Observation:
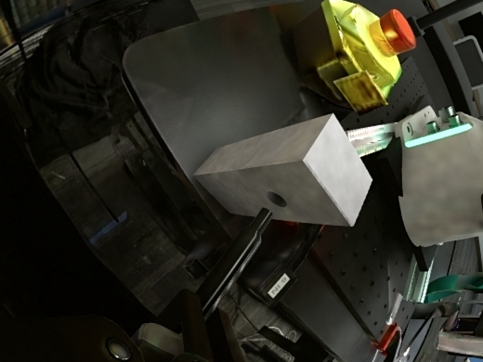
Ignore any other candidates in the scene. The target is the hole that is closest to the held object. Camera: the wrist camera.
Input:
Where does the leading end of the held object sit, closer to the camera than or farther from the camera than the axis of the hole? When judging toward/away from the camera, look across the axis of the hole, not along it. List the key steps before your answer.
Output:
Leading end at x=267, y=211, hole at x=276, y=199
Gap along the axis ≈ 10.9 mm
Pushed straight in, it lands at x=280, y=192
Its miss has a component of 7.8 px closer to the camera
Scale that way ≈ 0.92 px/mm
Offset = 7.8 / 0.92 = 8.5 mm
Answer: Closer
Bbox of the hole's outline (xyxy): [266, 191, 287, 207]
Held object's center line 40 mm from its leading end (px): x=212, y=290
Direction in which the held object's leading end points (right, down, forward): [0.50, -0.67, 0.55]
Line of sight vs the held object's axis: 70°
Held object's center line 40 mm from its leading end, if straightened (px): x=212, y=290
